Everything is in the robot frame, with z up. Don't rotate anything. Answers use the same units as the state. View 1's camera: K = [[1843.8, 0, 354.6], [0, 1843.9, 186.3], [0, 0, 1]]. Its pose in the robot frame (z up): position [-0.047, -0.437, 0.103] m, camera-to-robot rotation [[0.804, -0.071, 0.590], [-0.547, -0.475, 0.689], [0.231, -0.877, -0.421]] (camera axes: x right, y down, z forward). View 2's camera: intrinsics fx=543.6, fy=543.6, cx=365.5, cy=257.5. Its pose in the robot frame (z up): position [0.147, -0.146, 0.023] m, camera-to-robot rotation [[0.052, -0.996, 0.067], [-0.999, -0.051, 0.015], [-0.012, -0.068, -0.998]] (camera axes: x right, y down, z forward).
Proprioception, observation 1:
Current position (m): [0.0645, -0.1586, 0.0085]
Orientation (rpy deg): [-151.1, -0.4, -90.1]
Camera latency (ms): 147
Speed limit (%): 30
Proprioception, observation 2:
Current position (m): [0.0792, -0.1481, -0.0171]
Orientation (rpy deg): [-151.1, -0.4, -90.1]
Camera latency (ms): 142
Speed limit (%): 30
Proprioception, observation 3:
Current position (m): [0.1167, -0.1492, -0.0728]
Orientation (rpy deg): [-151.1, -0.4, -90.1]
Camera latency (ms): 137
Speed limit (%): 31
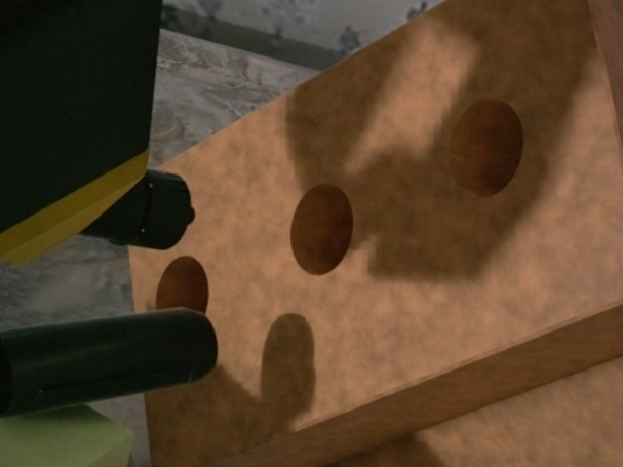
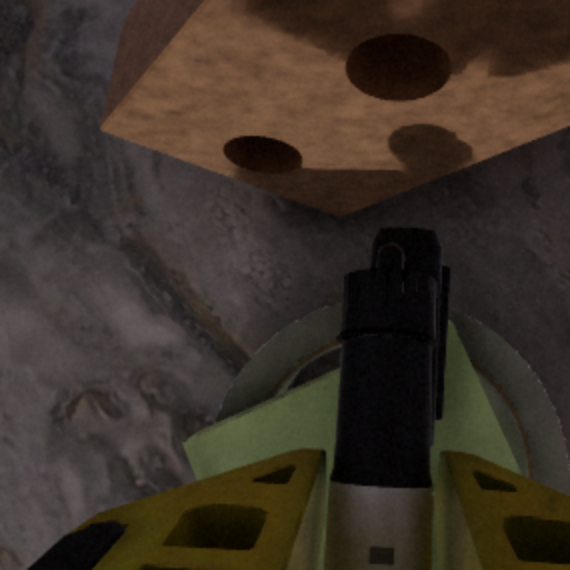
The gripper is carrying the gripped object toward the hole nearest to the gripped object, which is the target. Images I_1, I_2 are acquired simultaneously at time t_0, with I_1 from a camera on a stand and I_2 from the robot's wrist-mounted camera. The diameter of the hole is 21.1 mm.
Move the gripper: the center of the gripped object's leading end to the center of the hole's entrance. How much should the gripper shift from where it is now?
[0.0354, 0.0001, -0.0067]
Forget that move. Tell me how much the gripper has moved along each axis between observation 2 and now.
[0.0375, -0.0011, -0.0557]
